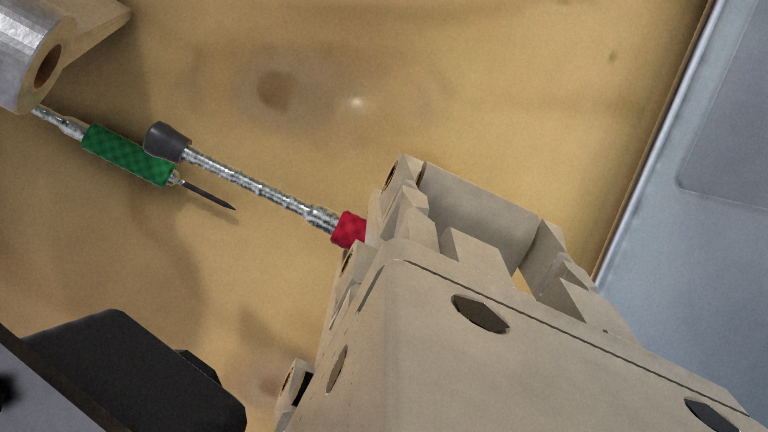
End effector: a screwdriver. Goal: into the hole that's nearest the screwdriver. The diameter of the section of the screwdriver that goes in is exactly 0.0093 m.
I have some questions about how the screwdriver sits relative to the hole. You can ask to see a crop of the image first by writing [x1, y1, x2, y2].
[0, 0, 290, 290]
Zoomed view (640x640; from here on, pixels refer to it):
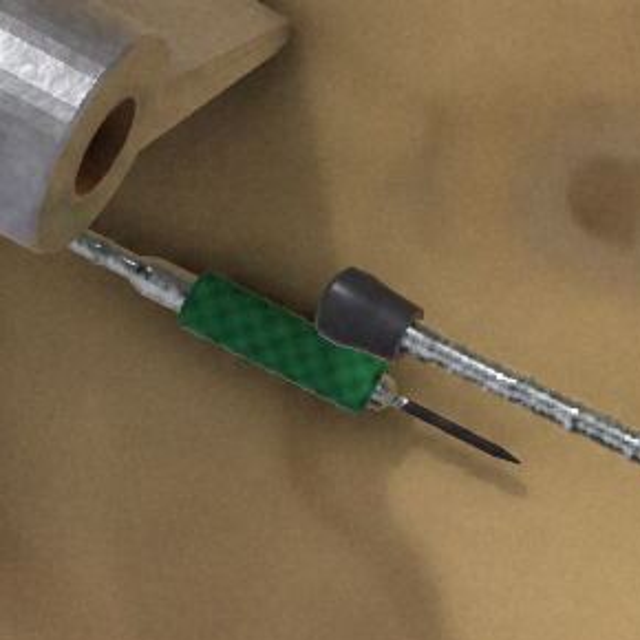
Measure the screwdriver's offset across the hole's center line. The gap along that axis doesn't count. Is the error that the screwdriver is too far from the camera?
Yes
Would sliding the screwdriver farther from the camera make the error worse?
Yes
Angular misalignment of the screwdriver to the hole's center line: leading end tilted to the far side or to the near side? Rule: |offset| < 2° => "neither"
Far side
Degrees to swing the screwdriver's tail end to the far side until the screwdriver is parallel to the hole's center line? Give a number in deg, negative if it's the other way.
11
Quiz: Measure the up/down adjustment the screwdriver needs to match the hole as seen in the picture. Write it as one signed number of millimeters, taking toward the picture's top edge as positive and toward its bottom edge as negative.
+3.2 mm
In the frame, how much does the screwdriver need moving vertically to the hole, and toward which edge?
3.2 mm, toward the top edge
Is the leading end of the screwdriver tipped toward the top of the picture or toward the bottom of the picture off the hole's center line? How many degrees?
2° down
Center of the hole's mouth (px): [105, 146]
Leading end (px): [331, 298]
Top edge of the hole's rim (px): [133, 97]
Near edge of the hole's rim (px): [91, 138]
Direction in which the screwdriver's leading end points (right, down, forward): [-0.90, -0.44, -0.06]
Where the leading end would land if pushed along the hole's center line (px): [106, 180]
